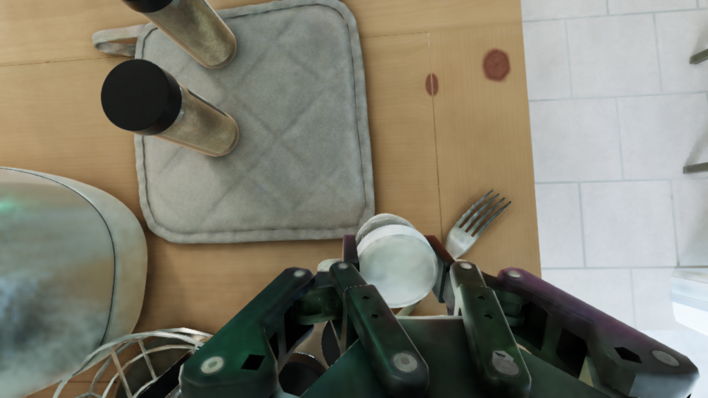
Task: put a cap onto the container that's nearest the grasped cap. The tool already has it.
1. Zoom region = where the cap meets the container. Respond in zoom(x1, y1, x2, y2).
zoom(340, 190, 470, 320)
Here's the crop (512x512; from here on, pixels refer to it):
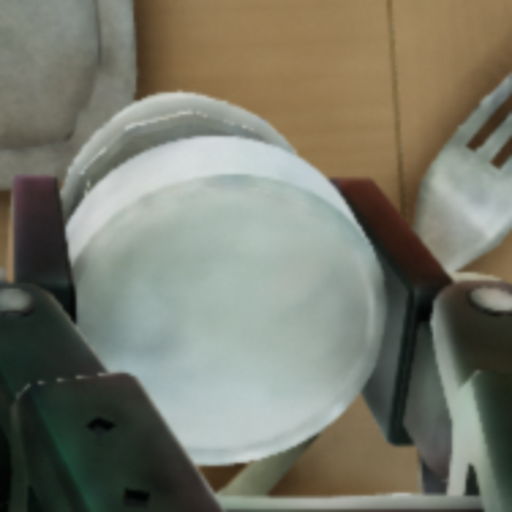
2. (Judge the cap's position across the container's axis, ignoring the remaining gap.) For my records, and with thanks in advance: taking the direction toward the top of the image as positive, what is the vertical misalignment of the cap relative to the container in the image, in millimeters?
-4.0 mm
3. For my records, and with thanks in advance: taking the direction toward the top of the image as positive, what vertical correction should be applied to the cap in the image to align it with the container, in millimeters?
+4.0 mm
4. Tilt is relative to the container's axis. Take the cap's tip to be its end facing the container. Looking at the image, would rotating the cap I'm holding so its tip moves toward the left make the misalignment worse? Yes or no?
Yes
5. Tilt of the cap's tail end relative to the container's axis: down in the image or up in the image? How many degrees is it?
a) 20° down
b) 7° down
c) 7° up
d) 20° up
a
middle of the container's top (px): (190, 238)
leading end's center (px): (208, 278)
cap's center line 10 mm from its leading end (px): (221, 318)
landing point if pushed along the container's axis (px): (204, 266)
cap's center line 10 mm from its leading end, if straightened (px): (213, 291)
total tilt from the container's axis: 21°
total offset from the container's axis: 4.4 mm
